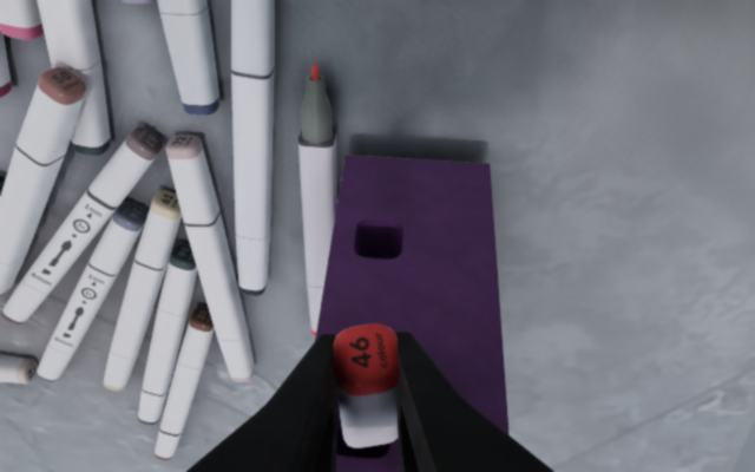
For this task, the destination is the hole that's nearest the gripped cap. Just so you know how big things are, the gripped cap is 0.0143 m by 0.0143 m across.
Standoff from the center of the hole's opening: 14.1 mm
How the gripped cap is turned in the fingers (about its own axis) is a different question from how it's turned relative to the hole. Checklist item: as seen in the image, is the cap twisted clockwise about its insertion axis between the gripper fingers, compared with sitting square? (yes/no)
No
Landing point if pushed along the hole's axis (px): [369, 434]
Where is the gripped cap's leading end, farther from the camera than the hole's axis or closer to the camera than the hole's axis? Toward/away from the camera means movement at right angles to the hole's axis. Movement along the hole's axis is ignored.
Closer
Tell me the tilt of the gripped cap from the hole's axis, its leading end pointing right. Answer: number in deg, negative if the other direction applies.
0.7
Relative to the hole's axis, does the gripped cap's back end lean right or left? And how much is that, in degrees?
Left, 0.7 degrees
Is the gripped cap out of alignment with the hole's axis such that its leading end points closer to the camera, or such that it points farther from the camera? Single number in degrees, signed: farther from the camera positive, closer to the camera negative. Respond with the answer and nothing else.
0.6
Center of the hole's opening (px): [361, 425]
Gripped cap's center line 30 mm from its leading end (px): [367, 367]
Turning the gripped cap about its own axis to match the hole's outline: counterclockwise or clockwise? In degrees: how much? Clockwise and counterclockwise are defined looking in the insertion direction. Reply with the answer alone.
Clockwise, 13.1 degrees
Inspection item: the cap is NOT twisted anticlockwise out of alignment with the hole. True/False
False
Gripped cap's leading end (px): [369, 416]
